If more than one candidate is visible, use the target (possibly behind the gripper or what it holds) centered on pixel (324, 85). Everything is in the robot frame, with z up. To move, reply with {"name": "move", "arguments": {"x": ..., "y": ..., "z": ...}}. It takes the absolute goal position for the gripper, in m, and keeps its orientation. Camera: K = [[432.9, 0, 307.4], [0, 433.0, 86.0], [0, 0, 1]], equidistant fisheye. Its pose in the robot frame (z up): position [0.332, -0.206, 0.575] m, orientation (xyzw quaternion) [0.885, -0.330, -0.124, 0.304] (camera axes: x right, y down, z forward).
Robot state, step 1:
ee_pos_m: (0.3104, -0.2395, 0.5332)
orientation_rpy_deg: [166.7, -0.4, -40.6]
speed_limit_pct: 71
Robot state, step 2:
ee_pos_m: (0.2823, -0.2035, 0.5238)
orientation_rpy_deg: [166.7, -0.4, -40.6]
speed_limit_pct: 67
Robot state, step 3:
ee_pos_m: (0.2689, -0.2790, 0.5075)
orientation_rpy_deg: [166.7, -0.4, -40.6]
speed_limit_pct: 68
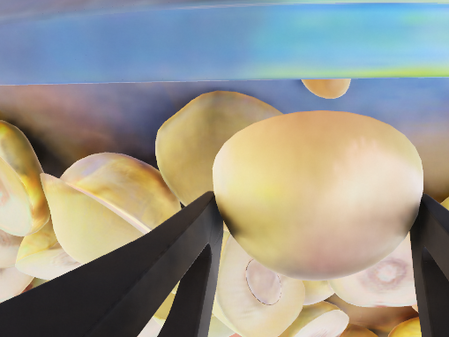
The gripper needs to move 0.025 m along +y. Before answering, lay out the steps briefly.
Now at (0.2689, -0.2790, 0.5075)
Move by (0.0000, 0.0250, 0.0000)
x: 0.2689 + 0.0000 = 0.2689
y: -0.2790 + 0.0250 = -0.2540
z: 0.5075 + 0.0000 = 0.5075
Final answer: {"name": "move", "arguments": {"x": 0.2689, "y": -0.2540, "z": 0.5075}}
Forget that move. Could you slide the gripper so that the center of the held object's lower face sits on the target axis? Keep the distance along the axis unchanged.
{"name": "move", "arguments": {"x": 0.2679, "y": -0.2832, "z": 0.5075}}
